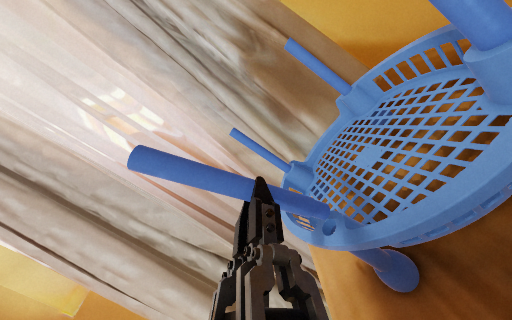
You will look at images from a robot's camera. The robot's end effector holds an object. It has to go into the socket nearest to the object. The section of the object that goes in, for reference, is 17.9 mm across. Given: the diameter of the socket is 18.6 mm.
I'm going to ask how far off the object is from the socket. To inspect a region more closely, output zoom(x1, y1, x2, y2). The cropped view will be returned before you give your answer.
zoom(260, 150, 360, 250)
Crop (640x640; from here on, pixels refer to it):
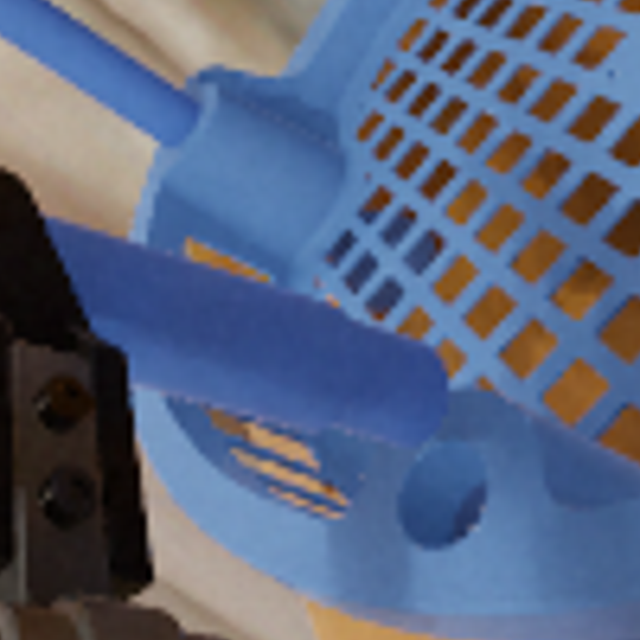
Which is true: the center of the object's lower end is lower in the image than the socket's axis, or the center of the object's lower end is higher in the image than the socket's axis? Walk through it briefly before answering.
Leading end at [413, 393], socket at [441, 493]
Gap along the axis ≈ 11.9 mm
Pushed straight in, it lands at [466, 428]
Its miss has a component of 68.7 px up in the image
Scale that way ≈ 5.92 px/mm
Offset = 68.7 / 5.92 = 11.6 mm
=> Higher
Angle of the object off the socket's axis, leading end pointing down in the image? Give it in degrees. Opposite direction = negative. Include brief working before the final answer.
Leading end at [413, 393]
50 mm back along its center line: [158, 320]
If it were straight, that would be at [177, 239]
The difference has a component of 78.2 px down in the image
At about 6.27 px/mm, that's 78.2 / 6.27 = 12.5 mm
Its tail end leans asin(12.5 / 50) = 14° that way, so its leading end points up in the image
=> -14
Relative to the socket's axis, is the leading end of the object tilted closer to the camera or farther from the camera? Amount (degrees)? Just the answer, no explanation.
7 degrees farther
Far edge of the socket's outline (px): [408, 470]
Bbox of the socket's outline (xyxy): [398, 441, 487, 549]
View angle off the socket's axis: 50 degrees
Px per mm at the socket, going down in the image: 6.0
